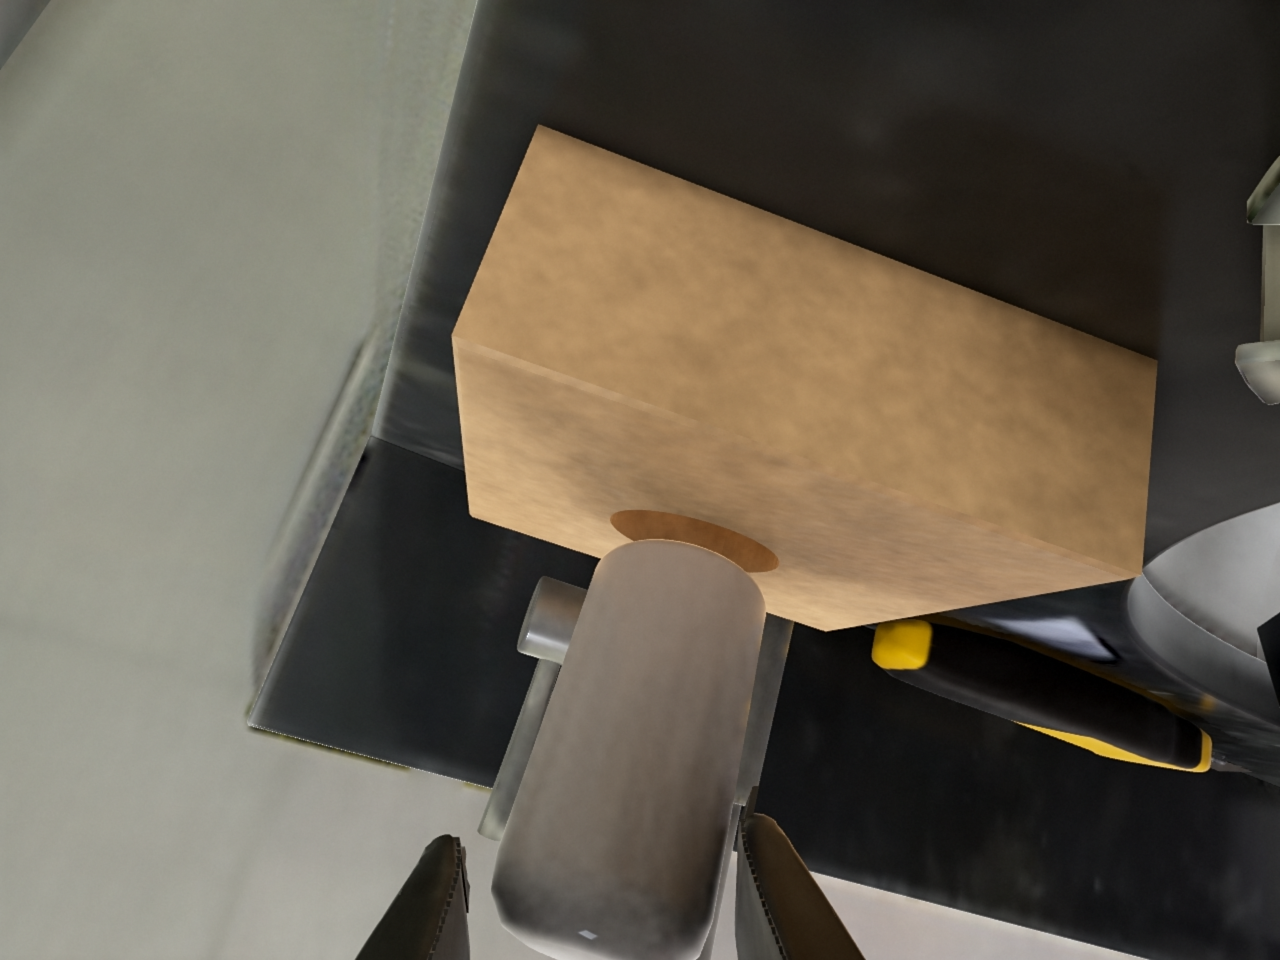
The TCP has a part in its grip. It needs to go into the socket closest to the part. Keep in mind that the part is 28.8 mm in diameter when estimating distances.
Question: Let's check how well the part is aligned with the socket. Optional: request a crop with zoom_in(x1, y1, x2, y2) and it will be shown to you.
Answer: zoom_in(350, 190, 1120, 960)
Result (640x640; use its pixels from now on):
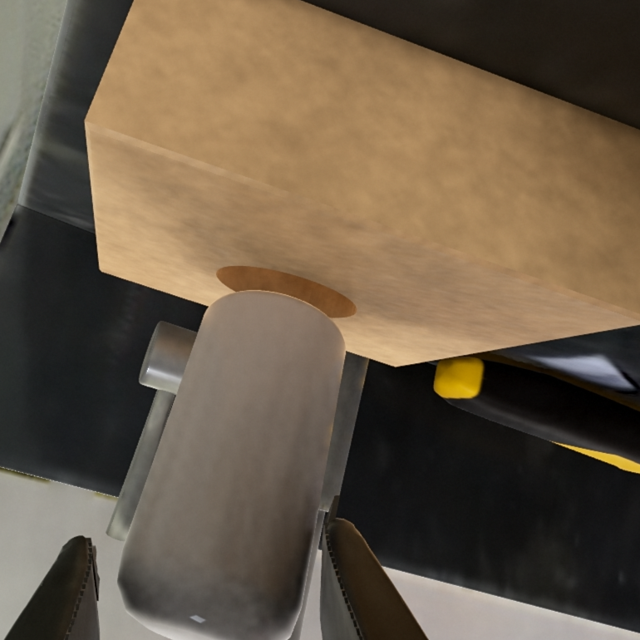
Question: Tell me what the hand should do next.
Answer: Swing the part's tail end 20.1° farther from the camera, pivoting on its leading end. Move the part 2.1 mm farther from the camera. Then guide it straight in.
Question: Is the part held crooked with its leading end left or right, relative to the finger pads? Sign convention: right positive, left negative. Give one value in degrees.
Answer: +16.2
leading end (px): [275, 329]
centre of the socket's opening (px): [285, 293]
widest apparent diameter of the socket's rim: 146 px
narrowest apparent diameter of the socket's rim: 36 px
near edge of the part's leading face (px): [285, 290]
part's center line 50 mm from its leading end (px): [203, 605]
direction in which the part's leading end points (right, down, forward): [0.25, -0.75, 0.61]
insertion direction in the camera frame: [0.27, -0.91, 0.31]
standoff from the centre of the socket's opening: 8.3 mm
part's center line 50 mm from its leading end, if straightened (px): [201, 601]
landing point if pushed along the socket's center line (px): [285, 291]
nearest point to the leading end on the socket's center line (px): [274, 332]
